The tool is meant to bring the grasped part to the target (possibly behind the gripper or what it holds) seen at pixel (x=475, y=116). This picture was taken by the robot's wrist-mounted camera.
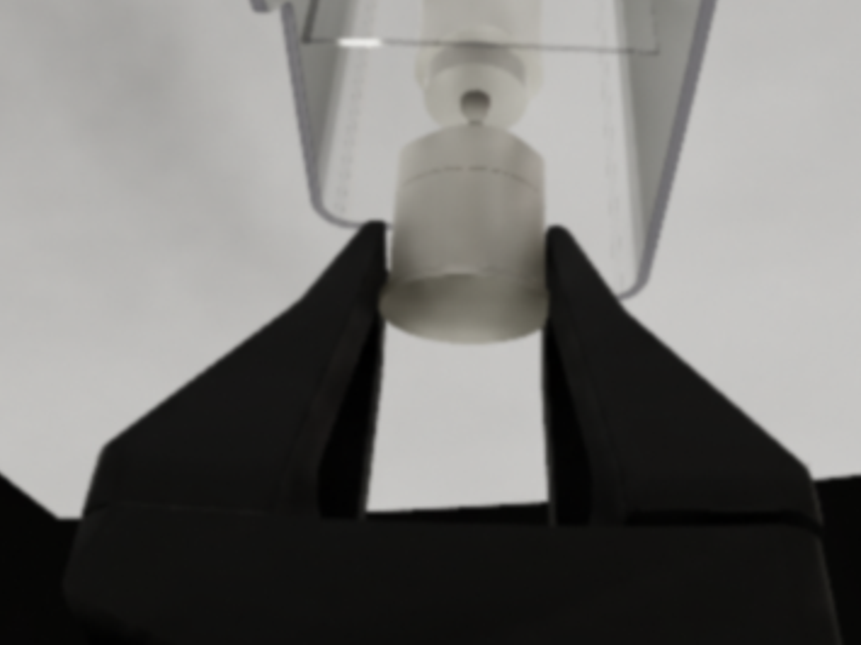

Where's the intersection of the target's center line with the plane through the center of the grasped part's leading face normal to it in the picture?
(471, 198)
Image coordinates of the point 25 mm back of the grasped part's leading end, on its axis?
(466, 305)
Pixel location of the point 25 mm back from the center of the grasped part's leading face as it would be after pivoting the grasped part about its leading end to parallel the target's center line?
(465, 291)
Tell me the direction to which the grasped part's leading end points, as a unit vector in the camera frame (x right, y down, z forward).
[0.02, -0.89, 0.45]
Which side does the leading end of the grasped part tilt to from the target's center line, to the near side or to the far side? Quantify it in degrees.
near side, 10°
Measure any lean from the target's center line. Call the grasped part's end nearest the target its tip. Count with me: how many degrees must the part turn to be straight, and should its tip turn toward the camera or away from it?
10 degrees, away from the camera.
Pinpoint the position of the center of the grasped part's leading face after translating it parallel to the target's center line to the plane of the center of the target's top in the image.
(475, 82)
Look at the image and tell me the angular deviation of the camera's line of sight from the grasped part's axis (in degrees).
59°
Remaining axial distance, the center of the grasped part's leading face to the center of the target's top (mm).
19 mm
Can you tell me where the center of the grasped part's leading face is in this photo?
(471, 164)
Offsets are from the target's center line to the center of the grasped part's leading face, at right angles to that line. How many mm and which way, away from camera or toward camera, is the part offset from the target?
9 mm toward the camera.
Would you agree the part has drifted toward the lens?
Yes
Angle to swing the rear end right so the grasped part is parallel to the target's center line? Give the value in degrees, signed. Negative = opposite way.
0
